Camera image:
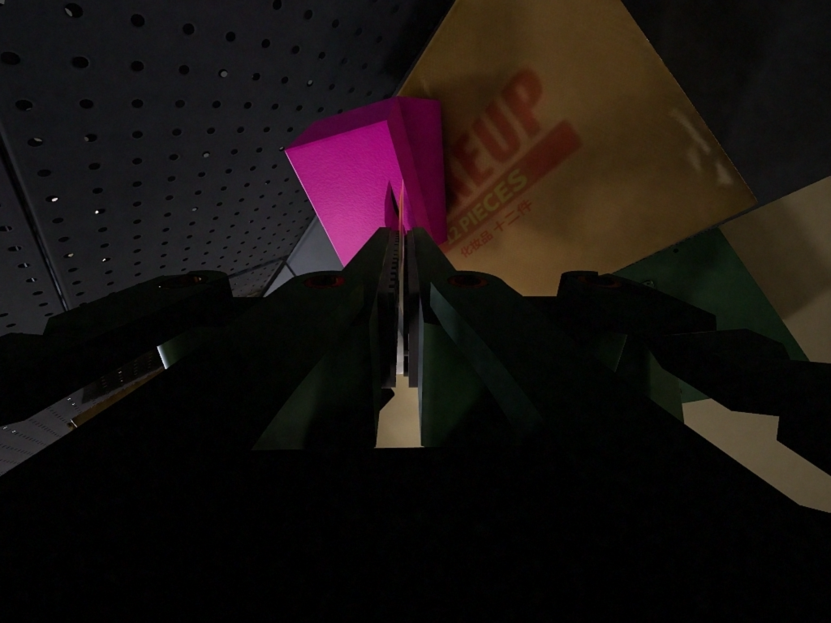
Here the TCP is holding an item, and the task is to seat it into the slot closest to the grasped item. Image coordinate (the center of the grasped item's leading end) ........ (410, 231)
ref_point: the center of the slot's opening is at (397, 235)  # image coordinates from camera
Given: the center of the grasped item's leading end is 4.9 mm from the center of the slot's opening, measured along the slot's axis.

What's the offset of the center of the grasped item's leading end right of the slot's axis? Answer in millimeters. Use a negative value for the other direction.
+6
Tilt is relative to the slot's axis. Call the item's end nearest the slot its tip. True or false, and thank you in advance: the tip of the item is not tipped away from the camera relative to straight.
True
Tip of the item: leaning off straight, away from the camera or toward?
Toward
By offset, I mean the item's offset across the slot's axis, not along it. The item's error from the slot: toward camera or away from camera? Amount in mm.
Toward camera, 6 mm.
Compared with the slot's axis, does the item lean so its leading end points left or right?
left
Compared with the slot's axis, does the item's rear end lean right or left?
right
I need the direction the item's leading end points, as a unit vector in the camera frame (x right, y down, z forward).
[-0.02, -0.76, 0.65]
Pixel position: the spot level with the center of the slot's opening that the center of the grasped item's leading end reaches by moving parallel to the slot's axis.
(411, 225)
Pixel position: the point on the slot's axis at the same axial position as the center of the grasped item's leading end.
(396, 240)
